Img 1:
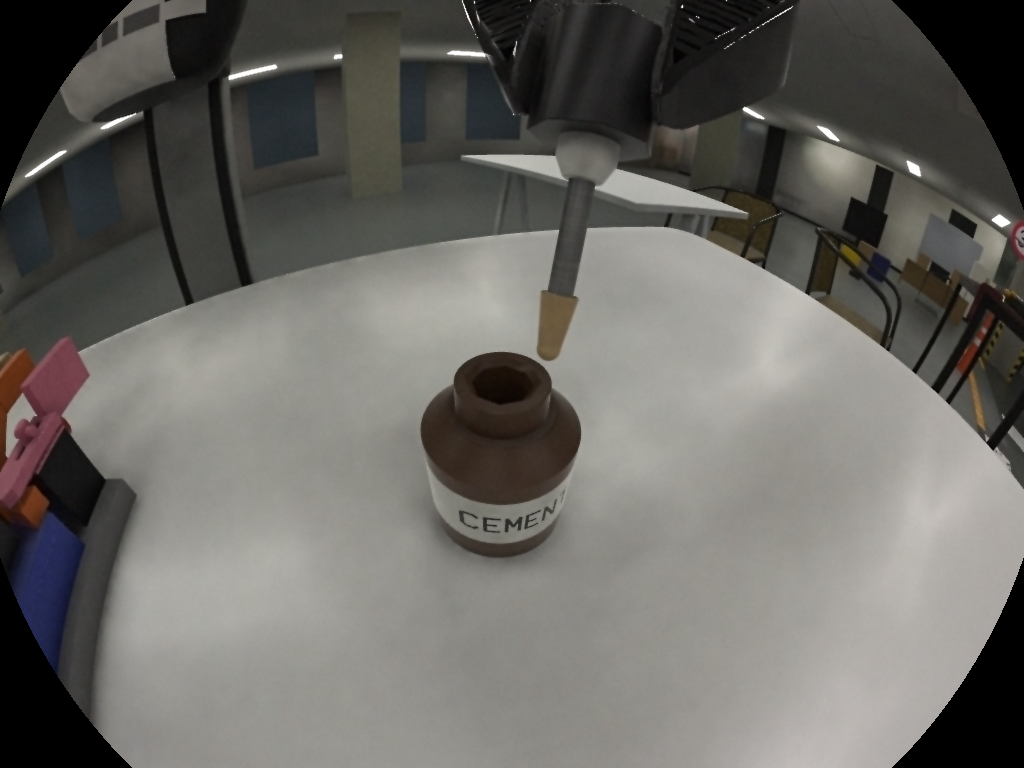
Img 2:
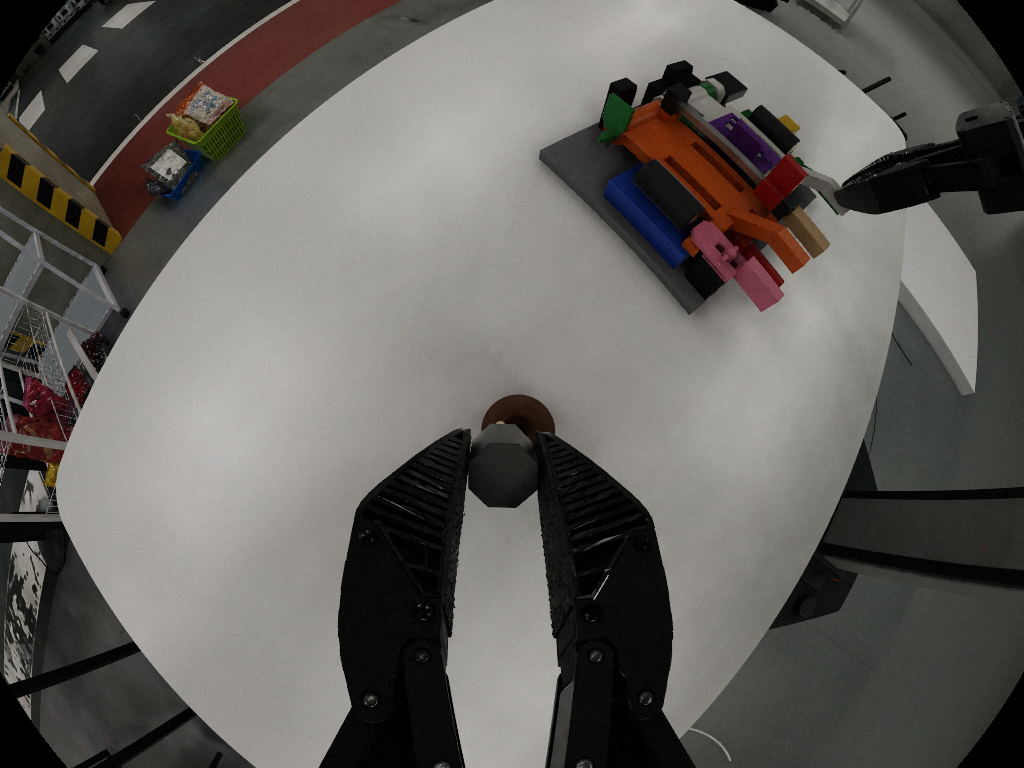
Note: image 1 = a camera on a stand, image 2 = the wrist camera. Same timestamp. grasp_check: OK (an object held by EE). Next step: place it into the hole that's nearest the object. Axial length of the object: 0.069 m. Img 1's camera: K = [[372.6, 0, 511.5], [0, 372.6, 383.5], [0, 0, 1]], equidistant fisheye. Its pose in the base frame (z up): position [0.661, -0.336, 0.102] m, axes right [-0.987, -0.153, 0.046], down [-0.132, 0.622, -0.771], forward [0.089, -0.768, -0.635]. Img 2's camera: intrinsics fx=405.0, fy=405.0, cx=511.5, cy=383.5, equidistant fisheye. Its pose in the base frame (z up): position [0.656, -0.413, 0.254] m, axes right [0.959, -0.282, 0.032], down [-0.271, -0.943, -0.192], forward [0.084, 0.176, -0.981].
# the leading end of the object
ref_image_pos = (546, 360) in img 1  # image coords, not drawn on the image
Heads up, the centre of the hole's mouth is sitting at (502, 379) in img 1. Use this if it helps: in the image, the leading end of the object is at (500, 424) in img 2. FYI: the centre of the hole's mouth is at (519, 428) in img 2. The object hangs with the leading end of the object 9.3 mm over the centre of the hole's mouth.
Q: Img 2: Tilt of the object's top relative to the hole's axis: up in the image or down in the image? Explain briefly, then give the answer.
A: Leading end at (500, 424)
50 mm back along its center line: (502, 457)
If it were straight, that would be at (500, 412)
The difference has a component of 45.1 px down in the image
At about 2.77 px/mm, that's 45.1 / 2.77 = 16.3 mm
Its top leans asin(16.3 / 50) = 19° that way, so its leading end points up in the image
So: Down
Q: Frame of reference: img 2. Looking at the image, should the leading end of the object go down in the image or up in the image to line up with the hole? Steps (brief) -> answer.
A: Leading end at (500, 424), hole at (519, 428)
Gap along the axis ≈ 9.3 mm
Pushed straight in, it lands at (500, 426)
Its miss has a component of 2.1 px up in the image
Scale that way ≈ 1.98 px/mm
Offset = 2.1 / 1.98 = 1.1 mm
So: Down
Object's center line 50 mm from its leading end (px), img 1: (594, 111)
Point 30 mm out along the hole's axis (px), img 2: (523, 423)
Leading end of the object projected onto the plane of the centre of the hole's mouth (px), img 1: (541, 395)
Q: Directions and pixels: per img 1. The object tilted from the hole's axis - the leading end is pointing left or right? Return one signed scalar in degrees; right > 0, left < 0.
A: -6
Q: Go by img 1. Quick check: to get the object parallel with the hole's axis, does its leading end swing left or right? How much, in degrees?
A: Right, 6°
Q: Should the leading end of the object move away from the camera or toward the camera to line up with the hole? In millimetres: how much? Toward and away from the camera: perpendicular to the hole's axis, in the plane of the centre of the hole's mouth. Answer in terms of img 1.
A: Away, 4.5 mm
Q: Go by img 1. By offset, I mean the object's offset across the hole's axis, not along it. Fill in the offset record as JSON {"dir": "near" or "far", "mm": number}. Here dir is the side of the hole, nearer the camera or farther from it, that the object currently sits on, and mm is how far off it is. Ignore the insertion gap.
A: {"dir": "near", "mm": 4.5}
